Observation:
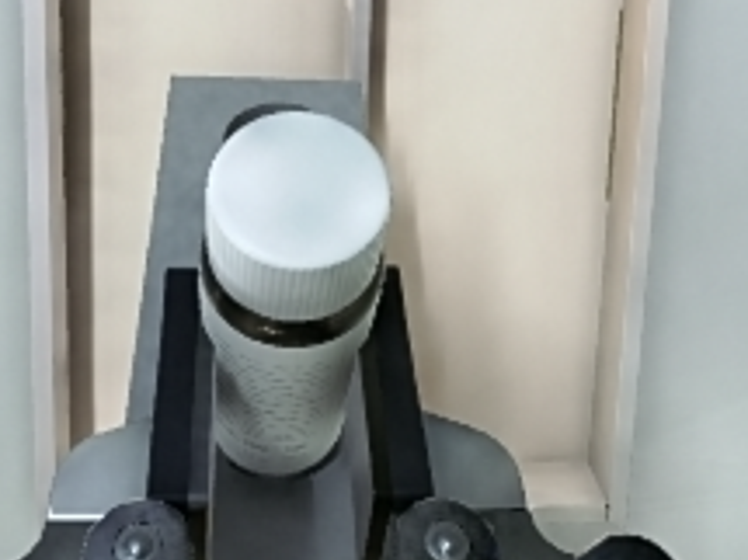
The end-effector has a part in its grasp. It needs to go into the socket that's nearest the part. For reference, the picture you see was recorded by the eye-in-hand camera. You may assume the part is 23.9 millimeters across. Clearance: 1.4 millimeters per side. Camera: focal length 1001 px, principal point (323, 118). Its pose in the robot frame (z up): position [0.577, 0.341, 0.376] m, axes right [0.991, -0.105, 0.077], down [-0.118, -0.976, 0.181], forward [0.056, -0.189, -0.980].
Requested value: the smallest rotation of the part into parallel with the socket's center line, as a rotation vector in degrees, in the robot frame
[-13, 2, 0]

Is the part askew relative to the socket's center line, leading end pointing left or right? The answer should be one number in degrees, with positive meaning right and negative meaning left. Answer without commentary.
-1

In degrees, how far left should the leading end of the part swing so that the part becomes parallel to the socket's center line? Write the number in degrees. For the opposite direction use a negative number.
-1

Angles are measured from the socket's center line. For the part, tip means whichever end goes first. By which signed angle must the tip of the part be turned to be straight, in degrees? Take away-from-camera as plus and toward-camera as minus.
-13°

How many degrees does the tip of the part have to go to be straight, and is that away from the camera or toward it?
13°, toward the camera

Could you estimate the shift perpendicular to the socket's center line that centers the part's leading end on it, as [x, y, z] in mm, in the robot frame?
[0.9, 0.9, -1.6]

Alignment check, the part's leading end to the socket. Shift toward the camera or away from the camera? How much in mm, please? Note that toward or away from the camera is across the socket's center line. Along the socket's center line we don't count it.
away, 2.0 mm

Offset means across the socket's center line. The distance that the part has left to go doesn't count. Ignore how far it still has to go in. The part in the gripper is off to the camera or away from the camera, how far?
To the camera, 2.0 mm.

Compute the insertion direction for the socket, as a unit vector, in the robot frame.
[-0.11, -0.84, -0.53]

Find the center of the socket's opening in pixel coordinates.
(279, 412)

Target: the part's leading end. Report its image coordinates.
(276, 410)

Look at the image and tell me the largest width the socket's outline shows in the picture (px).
148 px

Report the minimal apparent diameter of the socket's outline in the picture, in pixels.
132 px

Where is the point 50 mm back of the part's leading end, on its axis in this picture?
(289, 289)

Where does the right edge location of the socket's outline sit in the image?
(353, 416)

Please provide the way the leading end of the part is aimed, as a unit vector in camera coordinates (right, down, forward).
[-0.07, 0.57, 0.82]

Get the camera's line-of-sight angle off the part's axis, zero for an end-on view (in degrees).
18°

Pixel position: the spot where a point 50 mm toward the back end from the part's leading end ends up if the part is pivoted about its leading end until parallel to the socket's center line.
(287, 221)

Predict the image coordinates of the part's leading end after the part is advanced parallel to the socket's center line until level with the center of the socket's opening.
(275, 421)
